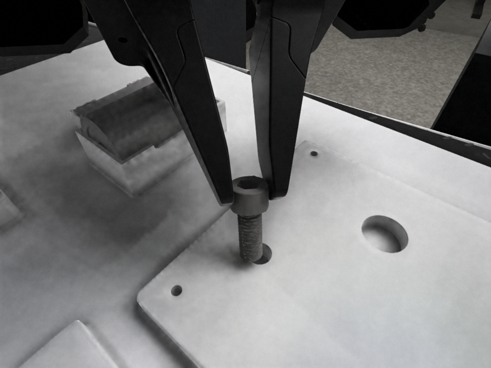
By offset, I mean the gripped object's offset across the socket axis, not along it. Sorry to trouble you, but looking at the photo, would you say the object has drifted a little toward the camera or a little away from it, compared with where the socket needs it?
toward

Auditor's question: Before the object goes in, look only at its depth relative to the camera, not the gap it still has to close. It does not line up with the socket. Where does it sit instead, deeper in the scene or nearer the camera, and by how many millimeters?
Nearer the camera, 2.6 mm

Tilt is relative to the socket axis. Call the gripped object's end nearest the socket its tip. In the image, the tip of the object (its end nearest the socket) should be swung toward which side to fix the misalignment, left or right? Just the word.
left

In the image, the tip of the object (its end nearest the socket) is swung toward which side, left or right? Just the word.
right

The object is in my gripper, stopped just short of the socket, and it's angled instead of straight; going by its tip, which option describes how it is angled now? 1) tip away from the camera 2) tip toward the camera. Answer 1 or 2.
2

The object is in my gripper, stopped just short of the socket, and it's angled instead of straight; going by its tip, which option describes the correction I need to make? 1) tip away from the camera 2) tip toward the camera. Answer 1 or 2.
1

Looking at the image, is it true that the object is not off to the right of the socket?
Yes

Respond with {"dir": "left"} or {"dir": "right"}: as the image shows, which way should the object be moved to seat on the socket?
{"dir": "right"}
